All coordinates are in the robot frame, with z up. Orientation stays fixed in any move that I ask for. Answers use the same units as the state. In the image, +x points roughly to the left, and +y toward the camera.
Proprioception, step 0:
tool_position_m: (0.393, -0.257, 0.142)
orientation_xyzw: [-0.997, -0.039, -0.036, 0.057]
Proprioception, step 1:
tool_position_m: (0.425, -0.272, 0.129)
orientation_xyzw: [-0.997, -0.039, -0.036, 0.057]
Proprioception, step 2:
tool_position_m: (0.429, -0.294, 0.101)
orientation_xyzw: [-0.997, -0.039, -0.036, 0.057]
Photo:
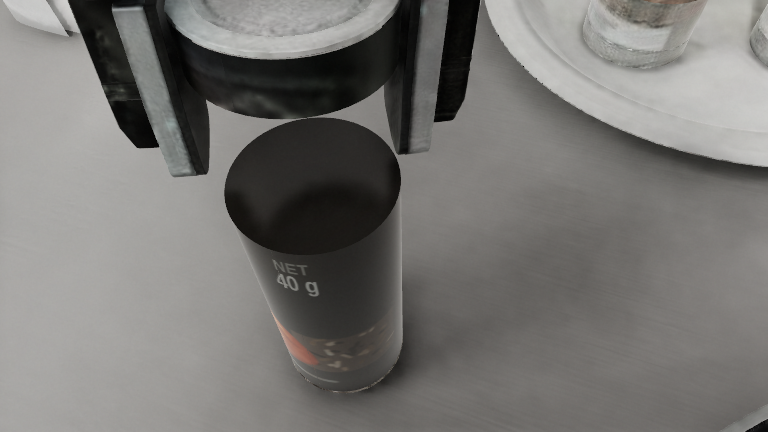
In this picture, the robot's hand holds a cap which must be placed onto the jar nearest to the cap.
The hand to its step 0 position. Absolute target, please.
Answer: (0.393, -0.257, 0.142)
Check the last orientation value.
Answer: [-0.997, -0.039, -0.036, 0.057]
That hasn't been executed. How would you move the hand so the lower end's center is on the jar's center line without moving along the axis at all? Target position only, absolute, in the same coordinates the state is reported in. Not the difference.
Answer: (0.430, -0.289, 0.101)
